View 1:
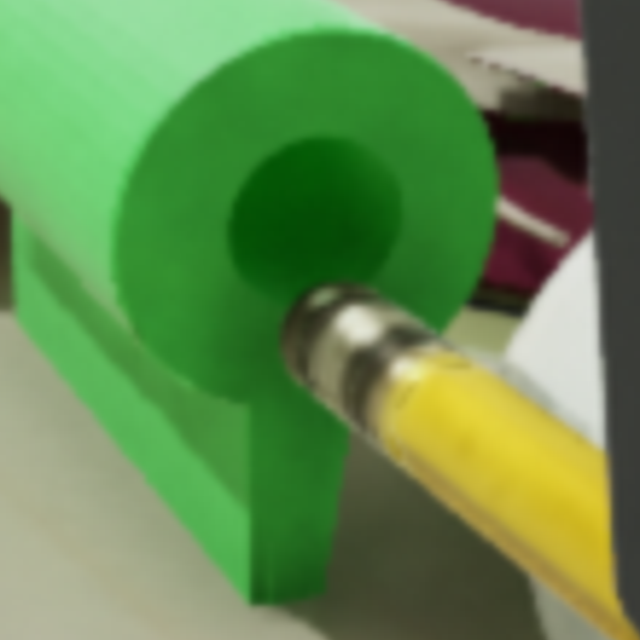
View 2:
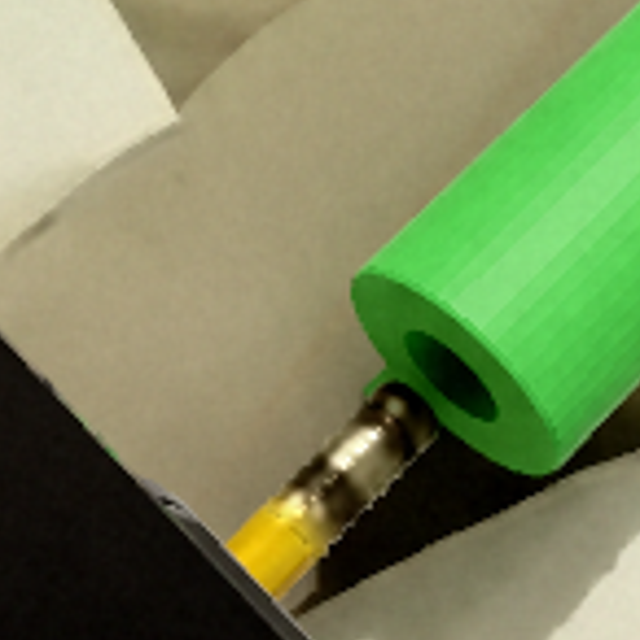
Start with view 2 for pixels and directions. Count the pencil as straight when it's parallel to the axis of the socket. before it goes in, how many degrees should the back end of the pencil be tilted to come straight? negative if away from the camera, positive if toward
-2°

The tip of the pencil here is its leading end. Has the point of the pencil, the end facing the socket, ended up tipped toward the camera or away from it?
Away from it

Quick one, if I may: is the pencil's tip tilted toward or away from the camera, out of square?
Away

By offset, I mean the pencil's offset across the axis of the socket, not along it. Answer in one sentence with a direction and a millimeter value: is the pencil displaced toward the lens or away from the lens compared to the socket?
It is displaced 7.0 mm away from the lens.

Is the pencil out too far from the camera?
Yes

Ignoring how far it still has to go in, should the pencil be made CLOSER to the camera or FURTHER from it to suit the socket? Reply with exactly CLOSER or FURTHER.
CLOSER
